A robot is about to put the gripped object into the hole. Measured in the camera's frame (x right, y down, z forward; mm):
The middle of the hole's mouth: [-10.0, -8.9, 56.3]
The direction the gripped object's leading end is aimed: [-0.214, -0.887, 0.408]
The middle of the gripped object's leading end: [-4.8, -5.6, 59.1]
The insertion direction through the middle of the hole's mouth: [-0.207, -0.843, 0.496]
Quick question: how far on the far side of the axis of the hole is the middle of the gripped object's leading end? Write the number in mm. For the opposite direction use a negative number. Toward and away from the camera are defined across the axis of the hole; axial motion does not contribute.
4.1

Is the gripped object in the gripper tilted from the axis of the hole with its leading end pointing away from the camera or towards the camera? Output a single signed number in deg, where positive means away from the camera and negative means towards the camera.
-6

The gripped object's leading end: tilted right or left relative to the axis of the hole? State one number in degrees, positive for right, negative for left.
0

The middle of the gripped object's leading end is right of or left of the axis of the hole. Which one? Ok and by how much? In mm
Right, 4.8 mm
